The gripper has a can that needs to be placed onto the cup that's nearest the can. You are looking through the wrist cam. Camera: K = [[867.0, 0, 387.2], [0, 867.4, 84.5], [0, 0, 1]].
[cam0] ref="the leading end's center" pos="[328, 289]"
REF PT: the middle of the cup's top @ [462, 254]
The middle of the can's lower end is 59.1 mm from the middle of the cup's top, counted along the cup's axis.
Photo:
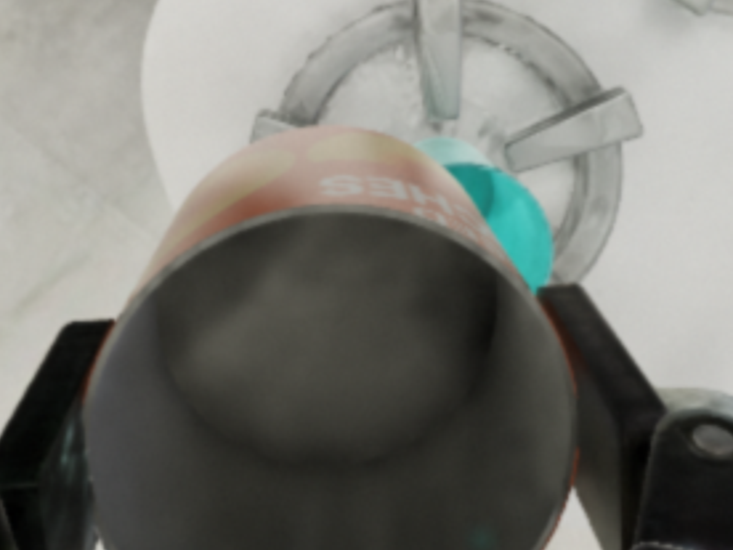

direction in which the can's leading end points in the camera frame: [-0.08, -0.14, 0.99]

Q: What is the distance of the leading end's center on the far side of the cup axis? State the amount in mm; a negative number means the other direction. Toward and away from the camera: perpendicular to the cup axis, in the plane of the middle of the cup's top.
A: -15.8

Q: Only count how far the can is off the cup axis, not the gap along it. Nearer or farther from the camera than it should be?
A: nearer

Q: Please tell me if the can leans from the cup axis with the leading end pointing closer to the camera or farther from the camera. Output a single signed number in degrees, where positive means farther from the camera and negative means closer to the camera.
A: -1.4

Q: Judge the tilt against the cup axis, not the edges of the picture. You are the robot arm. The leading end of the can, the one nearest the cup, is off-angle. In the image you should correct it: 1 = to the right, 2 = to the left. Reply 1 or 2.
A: 1

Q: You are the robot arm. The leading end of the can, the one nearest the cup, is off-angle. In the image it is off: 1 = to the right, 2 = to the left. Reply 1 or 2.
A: 2

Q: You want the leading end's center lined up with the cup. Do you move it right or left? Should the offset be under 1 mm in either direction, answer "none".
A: right
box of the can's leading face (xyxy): [158, 125, 494, 446]
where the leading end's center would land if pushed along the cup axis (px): [340, 209]
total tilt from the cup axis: 3.7°
